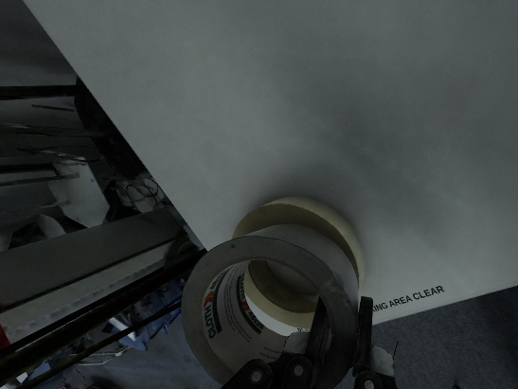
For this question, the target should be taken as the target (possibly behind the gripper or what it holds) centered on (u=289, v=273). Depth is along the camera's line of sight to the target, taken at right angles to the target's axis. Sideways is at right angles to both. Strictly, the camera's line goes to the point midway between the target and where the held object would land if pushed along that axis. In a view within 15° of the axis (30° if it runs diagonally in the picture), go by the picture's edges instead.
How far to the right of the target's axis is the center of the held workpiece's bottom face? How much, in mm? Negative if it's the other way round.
10

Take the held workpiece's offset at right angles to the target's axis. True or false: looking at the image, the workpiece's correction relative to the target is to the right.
False

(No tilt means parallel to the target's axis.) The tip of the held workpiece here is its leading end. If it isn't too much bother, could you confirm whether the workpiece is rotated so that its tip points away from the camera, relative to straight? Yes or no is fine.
Yes

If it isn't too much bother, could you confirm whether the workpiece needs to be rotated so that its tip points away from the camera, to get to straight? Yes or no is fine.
No
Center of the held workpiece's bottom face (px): (290, 290)
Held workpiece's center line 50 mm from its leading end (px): (262, 327)
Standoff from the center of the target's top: 16 mm
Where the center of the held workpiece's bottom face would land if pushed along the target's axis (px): (299, 279)
